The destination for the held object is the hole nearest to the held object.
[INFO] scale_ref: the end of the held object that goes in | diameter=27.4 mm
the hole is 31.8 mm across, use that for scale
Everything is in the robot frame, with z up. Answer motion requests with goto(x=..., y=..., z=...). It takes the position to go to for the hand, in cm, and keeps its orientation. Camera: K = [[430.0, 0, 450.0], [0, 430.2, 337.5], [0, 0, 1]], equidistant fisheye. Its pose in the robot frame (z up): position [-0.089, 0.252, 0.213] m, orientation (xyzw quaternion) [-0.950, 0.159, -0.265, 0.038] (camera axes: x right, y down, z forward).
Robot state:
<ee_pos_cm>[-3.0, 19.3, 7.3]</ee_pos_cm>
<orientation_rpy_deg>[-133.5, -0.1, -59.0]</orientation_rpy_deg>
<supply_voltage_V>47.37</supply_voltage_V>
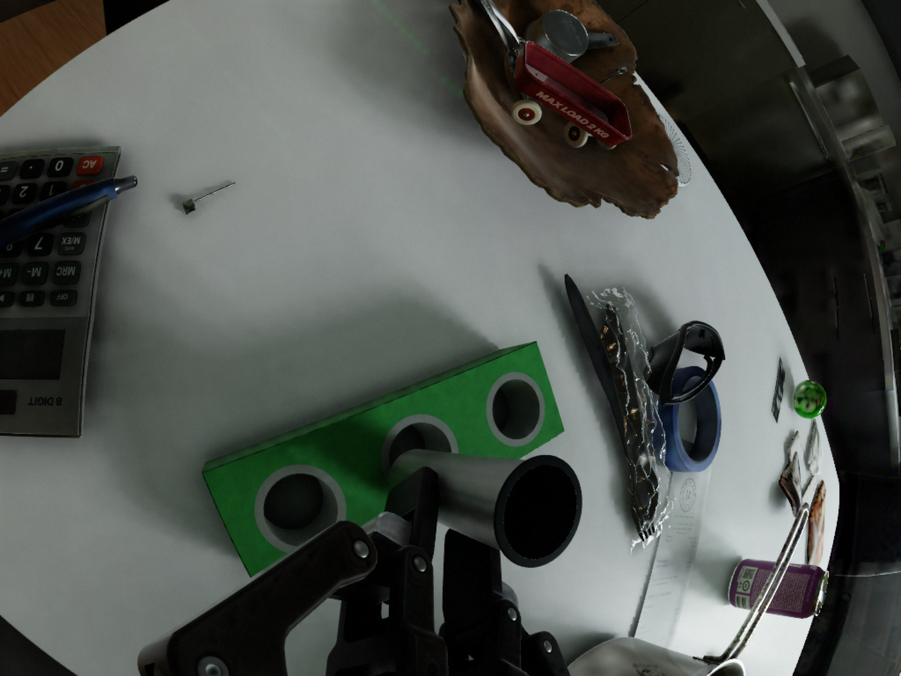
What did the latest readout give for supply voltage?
47.37 V

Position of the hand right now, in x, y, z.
[-3.0, 19.3, 7.3]

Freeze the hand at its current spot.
goto(x=-3.0, y=19.3, z=7.3)
